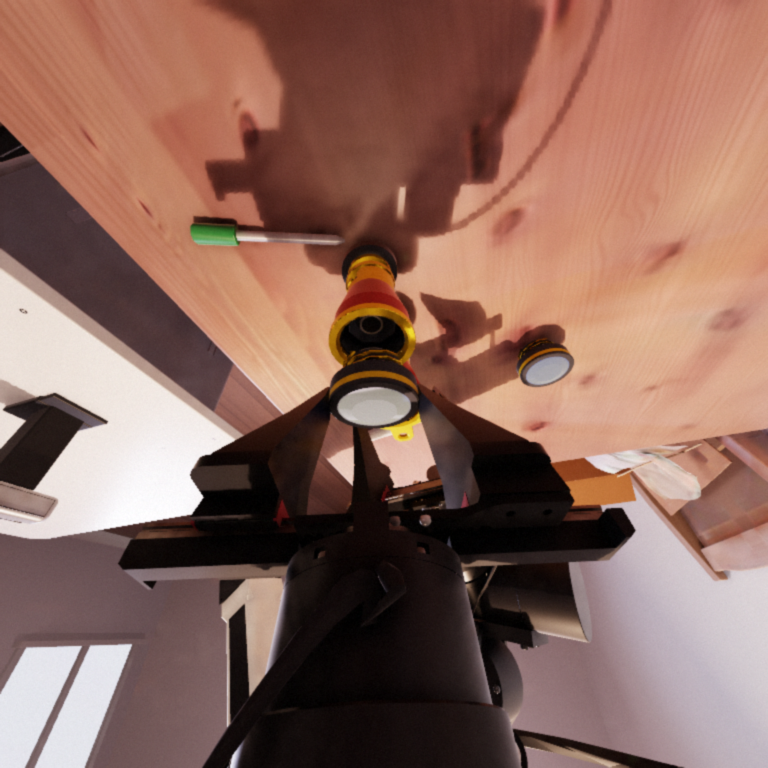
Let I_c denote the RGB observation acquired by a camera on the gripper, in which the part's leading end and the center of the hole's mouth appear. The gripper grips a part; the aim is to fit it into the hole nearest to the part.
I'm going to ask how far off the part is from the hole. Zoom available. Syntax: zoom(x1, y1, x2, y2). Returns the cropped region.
zoom(300, 300, 440, 440)
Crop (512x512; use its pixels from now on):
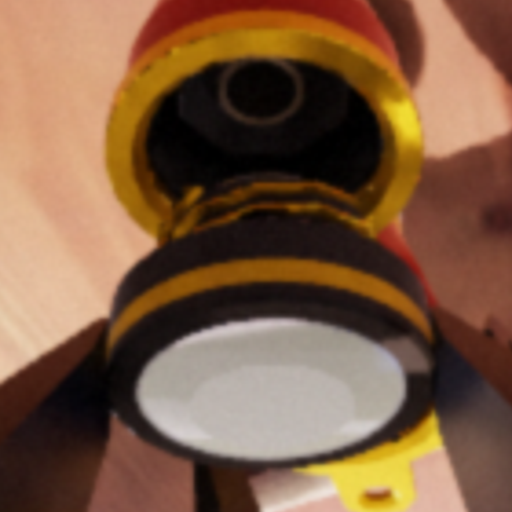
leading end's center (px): (267, 225)
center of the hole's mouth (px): (265, 163)
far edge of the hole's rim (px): (268, 254)
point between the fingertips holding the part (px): (270, 326)
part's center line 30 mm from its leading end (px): (271, 369)
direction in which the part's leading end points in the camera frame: [-0.04, -0.81, 0.58]
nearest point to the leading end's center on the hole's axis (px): (265, 176)
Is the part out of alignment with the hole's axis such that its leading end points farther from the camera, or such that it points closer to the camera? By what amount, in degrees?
closer, 5 degrees
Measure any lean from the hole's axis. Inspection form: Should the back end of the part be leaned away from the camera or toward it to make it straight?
The back end should be leaned 5° toward the camera.
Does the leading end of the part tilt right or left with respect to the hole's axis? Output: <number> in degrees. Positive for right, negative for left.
0
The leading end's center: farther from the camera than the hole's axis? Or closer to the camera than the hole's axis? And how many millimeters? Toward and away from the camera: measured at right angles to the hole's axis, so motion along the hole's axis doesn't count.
farther, 11.5 mm
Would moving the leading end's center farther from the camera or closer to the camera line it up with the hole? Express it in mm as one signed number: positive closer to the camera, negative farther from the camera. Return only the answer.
+11.5
